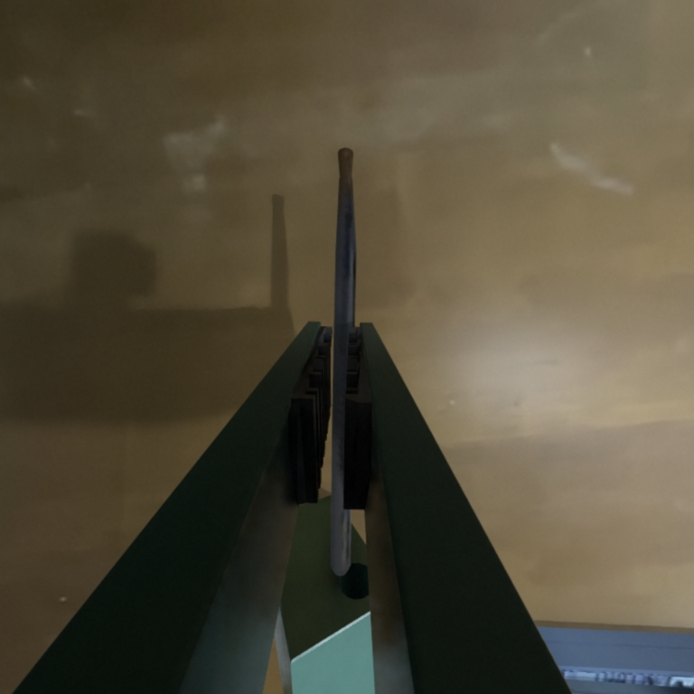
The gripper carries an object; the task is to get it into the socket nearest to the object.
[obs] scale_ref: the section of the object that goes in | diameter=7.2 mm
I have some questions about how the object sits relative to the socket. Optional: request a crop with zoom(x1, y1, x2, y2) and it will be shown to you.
zoom(250, 500, 400, 650)
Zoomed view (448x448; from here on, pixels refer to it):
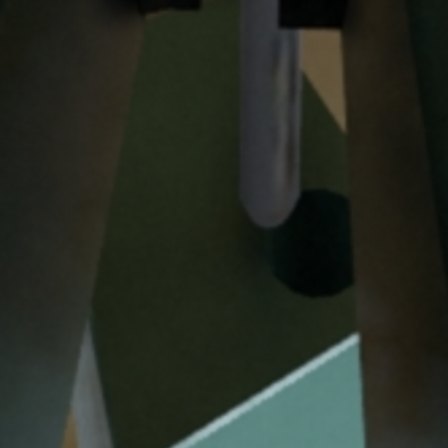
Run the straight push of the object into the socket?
No. Swing the object's tail end 3° left, pivoting on its leading end. Shift the object 5.6 mm right and 2.7 mm toward the camera. Then push it straight in.
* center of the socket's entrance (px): (317, 239)
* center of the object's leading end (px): (268, 206)
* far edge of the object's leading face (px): (268, 181)
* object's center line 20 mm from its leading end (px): (270, 50)
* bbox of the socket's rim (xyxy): [264, 189, 371, 297]
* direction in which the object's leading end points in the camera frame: [-0.01, 1.00, 0.07]
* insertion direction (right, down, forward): [0.04, 1.00, 0.07]
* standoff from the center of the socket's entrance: 1.8 mm
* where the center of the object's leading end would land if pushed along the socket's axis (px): (269, 220)
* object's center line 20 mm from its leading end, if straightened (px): (261, 49)
